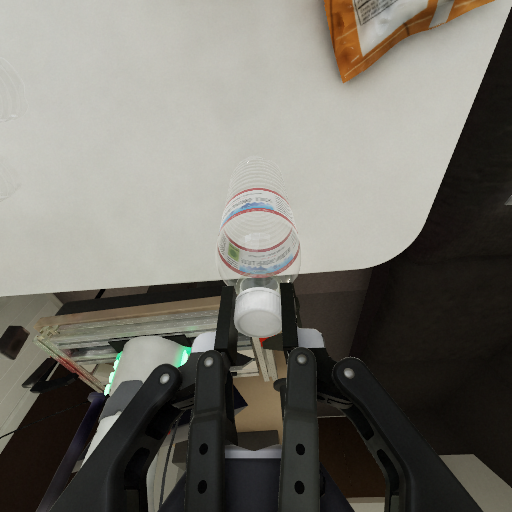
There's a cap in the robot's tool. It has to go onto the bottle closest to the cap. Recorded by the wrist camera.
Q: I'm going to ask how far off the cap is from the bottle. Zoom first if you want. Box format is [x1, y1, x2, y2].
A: [200, 250, 300, 350]
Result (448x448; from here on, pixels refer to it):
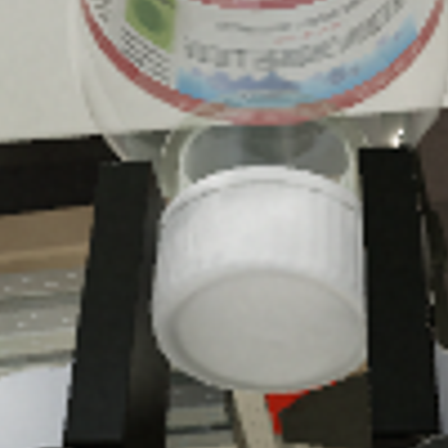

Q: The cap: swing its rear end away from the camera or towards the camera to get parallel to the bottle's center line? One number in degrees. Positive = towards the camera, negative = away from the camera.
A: 0
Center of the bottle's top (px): (266, 174)
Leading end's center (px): (266, 239)
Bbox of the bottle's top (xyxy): [160, 96, 371, 242]
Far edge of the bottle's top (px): (267, 243)
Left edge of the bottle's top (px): (159, 176)
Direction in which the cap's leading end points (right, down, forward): [0.04, -0.63, 0.77]
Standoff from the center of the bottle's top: 11.3 mm
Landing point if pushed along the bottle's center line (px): (265, 176)
